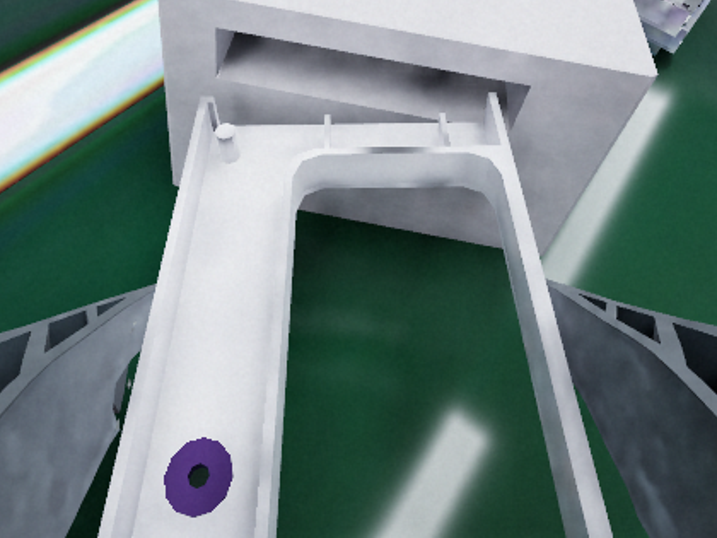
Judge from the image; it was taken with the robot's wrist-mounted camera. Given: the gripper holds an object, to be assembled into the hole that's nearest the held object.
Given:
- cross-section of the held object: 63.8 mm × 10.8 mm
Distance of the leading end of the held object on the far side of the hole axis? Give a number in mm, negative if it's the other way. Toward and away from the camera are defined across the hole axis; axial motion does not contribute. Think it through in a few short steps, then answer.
Leading end at (347, 111), hole at (366, 82)
Gap along the axis ≈ 5.0 mm
Pushed straight in, it lands at (350, 95)
Its miss has a component of 16.4 px farther from the camera
Scale that way ≈ 3.16 px/mm
Offset = 16.4 / 3.16 = 5.2 mm
So: 5.2

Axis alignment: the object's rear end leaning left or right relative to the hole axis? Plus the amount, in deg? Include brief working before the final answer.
Leading end at (347, 111)
50 mm back along its center line: (350, 335)
If it were straight, that would be at (308, 333)
The difference has a component of 42.1 px right
At about 6.15 px/mm, that's 42.1 / 6.15 = 6.8 mm
Its rear end leans asin(6.8 / 50) = 8° that way, so its leading end points left
So: 8° right

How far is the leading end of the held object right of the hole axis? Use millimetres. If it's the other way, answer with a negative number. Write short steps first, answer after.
Leading end at (347, 111), hole at (366, 82)
Gap along the axis ≈ 5.0 mm
Pushed straight in, it lands at (350, 95)
Its miss has a component of 13.6 px left
Scale that way ≈ 4.46 px/mm
Offset = 13.6 / 4.46 = 3.0 mm
So: -3.0

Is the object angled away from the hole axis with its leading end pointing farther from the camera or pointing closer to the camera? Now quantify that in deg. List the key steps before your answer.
If it were straight, the object would be seen about 47° from end-on
It's seen about 46° from end-on
Its rear end leans 47 - 46 = 1° closer to the camera, so its leading end points farther from the camera
So: 1° farther

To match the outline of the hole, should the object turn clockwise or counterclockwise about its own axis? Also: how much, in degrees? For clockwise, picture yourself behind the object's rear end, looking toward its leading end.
8° clockwise

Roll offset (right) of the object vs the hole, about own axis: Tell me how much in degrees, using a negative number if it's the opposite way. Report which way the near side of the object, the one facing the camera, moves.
-8
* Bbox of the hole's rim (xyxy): [215, 27, 531, 133]
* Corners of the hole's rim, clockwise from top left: (215, 27), (531, 85), (509, 133), (216, 78)
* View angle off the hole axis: 44°
